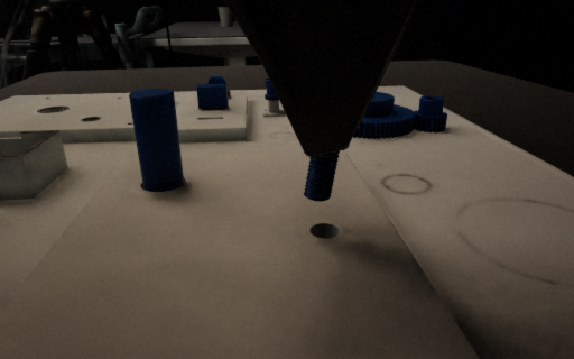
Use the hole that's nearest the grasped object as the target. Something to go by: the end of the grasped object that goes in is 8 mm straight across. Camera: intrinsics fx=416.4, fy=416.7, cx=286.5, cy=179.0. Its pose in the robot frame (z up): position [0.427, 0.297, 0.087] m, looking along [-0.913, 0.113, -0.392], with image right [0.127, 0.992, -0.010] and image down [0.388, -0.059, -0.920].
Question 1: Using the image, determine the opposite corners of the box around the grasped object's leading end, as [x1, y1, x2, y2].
[303, 188, 330, 202]
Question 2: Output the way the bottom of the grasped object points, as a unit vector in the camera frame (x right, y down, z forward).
[-0.13, 0.89, 0.44]
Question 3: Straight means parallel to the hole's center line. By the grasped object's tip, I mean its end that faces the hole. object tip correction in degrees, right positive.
8
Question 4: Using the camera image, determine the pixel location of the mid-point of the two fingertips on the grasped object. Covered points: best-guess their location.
(335, 141)
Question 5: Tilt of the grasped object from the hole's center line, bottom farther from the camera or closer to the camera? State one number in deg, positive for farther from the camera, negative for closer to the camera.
2
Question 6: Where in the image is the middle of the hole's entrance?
(324, 230)
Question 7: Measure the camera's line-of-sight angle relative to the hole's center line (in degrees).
60
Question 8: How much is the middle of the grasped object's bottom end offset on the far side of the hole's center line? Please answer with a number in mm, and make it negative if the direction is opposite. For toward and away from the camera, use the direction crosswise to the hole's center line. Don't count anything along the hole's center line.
-0.7
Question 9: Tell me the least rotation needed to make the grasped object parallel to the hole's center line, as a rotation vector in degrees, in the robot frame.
[8, -4, 0]
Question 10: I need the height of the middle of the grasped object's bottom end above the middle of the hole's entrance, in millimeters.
12.5
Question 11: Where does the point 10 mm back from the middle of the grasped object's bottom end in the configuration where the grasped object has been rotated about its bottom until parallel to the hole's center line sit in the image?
(317, 164)
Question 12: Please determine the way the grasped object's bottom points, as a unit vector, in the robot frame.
[-0.07, -0.13, -0.99]
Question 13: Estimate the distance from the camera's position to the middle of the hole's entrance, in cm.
13.3 cm
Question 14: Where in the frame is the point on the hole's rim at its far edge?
(324, 223)
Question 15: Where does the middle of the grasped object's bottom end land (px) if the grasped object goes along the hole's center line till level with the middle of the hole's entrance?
(316, 231)
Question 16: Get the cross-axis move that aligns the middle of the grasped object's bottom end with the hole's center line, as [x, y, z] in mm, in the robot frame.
[-0.1, 2.7, 0.0]
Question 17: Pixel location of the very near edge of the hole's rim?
(324, 238)
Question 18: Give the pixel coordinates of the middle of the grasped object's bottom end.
(317, 195)
